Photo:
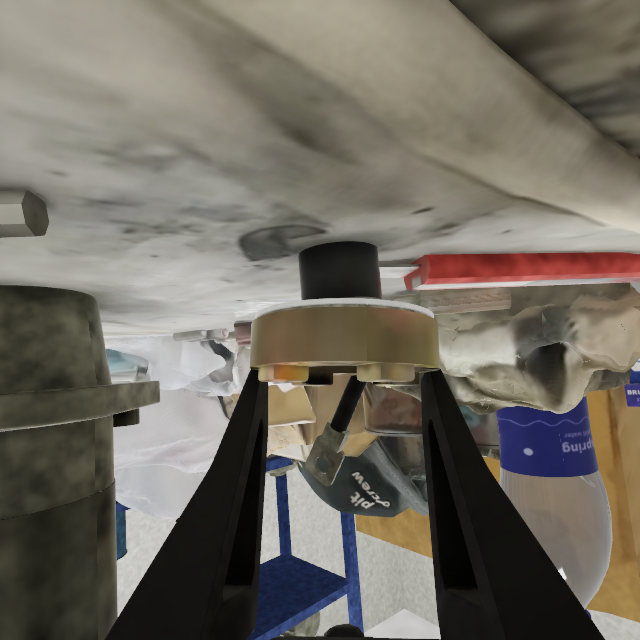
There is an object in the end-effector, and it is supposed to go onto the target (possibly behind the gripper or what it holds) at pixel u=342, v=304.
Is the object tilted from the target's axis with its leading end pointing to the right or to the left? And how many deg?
5° right

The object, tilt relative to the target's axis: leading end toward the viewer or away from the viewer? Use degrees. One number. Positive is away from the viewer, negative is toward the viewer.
5

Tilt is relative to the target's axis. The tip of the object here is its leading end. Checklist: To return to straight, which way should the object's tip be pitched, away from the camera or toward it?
The tip should be pitched 5° toward the camera.

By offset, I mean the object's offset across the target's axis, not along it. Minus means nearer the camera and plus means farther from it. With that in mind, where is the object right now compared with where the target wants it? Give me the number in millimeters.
-10 mm

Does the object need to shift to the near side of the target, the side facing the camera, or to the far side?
far

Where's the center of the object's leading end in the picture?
[343, 319]

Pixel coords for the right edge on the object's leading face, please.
[432, 318]

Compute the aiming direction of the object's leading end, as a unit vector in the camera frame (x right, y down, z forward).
[0.01, -0.98, 0.19]

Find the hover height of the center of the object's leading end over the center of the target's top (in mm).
6

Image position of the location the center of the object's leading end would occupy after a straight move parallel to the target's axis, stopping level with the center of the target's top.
[341, 299]
